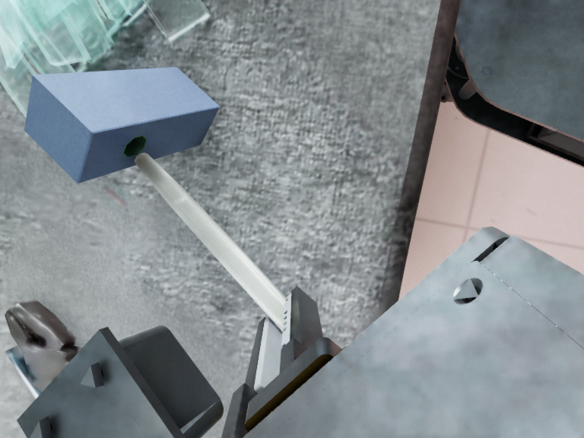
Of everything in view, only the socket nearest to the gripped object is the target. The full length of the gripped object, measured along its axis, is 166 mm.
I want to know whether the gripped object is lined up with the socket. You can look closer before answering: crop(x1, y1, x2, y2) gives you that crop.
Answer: crop(90, 100, 190, 200)
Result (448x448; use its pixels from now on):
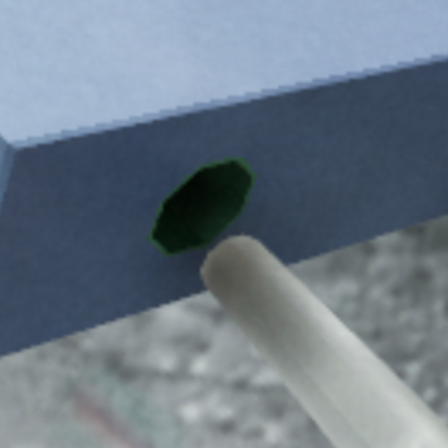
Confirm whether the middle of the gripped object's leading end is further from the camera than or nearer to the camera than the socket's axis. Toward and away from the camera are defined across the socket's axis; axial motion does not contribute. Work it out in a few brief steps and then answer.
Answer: Leading end at [226, 256], socket at [203, 207]
Gap along the axis ≈ 1.1 mm
Pushed straight in, it lands at [218, 249]
Its miss has a component of 41.8 px further from the camera
Scale that way ≈ 5.09 px/mm
Offset = 41.8 / 5.09 = 8.2 mm
Answer: Further
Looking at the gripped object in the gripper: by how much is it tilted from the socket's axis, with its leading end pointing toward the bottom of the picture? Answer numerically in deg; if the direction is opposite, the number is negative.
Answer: -3
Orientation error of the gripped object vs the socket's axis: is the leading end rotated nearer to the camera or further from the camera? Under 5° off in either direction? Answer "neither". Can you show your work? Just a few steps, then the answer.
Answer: If it were straight, the gripped object would be seen about 63° from end-on
It's seen about 61° from end-on
Its back end leans 63 - 61 = 2° nearer to the camera, so its leading end points further from the camera
Answer: neither
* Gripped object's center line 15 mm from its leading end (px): [320, 359]
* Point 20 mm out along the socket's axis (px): [345, 344]
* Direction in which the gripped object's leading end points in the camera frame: [-0.69, -0.71, 0.14]
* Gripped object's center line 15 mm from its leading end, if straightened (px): [327, 355]
